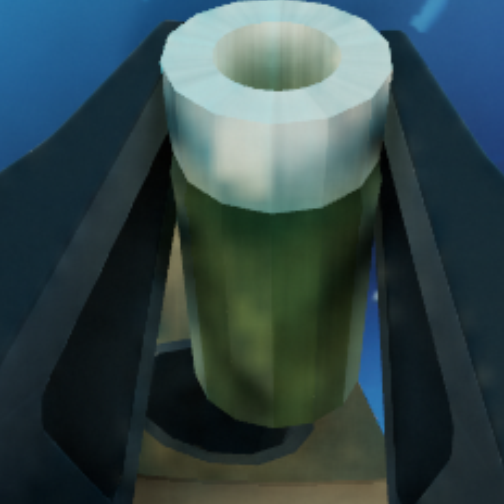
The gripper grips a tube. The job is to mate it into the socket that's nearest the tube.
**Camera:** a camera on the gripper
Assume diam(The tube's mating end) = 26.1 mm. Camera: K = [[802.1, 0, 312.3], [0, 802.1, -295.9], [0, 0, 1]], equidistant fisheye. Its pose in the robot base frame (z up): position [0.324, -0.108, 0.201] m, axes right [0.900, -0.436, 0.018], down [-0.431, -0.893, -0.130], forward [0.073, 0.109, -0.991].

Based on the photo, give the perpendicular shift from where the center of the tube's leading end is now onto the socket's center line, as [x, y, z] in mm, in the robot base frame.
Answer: [-5.6, 4.8, 0.4]

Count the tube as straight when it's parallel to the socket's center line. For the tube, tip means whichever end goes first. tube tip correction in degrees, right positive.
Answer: -10.9

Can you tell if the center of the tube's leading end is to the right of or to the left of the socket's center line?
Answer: Right

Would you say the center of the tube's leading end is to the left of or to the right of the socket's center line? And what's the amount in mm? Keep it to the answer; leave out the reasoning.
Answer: 7.2 mm right

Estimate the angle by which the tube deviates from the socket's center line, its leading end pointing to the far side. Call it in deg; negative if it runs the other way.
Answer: +18.0

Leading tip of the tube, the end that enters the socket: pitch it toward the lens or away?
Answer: Toward the lens

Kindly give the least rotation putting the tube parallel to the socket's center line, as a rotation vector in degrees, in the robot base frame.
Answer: [-12, 10, -14]

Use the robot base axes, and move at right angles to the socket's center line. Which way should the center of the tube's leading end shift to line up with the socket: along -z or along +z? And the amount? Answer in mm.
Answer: 0.4 mm +z
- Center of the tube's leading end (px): (277, 364)
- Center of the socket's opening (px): (217, 398)
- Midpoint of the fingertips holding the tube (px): (282, 57)
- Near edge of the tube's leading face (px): (262, 427)
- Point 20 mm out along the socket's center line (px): (245, 313)
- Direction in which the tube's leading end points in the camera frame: [-0.02, 0.99, 0.15]
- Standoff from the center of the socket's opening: 10.4 mm
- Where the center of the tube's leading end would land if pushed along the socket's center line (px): (262, 406)
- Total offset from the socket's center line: 7.3 mm
